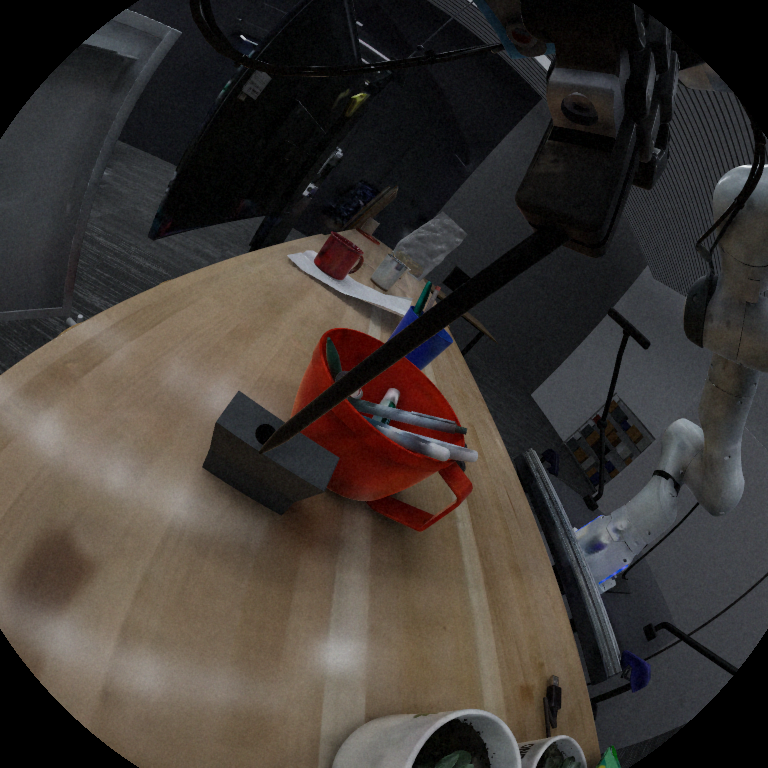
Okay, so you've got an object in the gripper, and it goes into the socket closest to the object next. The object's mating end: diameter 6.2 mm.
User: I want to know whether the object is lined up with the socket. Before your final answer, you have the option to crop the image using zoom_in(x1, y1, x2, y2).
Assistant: zoom_in(200, 400, 300, 500)
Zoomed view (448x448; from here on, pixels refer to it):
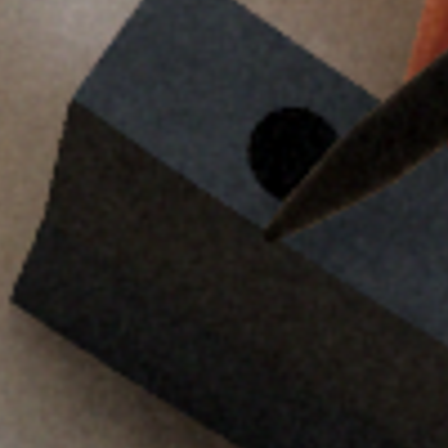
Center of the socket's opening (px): (296, 155)
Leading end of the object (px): (269, 235)
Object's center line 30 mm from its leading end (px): (423, 116)
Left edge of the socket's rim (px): (248, 143)
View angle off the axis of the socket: 22°
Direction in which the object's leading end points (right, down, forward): [-0.70, 0.48, 0.52]
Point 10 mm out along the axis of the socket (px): (319, 126)
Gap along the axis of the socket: 2.4 mm
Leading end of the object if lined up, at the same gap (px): (302, 148)
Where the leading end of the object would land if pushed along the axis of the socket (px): (265, 240)

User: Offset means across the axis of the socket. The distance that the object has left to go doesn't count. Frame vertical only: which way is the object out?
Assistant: Toward the bottom

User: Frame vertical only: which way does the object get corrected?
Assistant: Toward the top

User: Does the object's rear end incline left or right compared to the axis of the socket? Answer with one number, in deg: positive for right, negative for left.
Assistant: 12

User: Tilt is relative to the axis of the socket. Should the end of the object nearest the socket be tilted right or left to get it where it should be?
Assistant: right

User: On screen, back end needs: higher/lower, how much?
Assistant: Lower, 9°

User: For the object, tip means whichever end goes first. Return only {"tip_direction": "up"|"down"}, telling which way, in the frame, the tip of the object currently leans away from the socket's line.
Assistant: {"tip_direction": "down"}
